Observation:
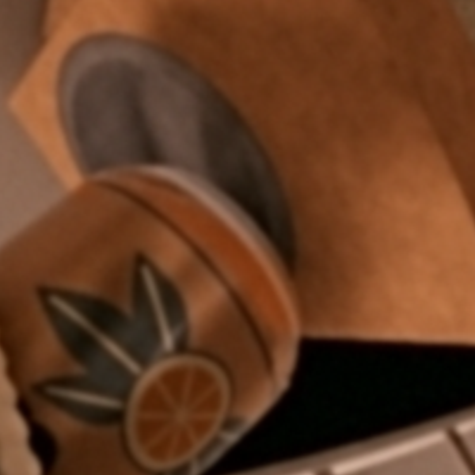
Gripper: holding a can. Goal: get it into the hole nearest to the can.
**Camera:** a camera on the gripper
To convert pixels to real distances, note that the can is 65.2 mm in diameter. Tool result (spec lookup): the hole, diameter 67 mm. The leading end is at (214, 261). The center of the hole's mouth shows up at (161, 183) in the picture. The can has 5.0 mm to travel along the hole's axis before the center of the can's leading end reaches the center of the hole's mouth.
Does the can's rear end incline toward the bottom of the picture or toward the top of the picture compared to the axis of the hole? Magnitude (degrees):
Down, 1 degree

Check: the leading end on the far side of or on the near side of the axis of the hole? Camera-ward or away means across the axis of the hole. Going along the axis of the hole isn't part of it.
Near side

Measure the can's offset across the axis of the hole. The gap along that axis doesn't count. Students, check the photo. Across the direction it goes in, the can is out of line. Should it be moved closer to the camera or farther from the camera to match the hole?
Farther

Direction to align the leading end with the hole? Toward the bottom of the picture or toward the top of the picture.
Up

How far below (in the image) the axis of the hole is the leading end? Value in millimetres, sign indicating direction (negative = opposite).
22.3

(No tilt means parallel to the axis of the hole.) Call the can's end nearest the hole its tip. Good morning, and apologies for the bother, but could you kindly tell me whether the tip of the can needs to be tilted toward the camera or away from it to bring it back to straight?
Away

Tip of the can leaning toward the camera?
Yes

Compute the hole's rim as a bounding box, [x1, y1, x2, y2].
[71, 58, 270, 294]

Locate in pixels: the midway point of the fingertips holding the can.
(4, 388)

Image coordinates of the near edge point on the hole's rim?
(220, 122)

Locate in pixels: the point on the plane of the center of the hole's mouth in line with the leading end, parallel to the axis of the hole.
(228, 249)
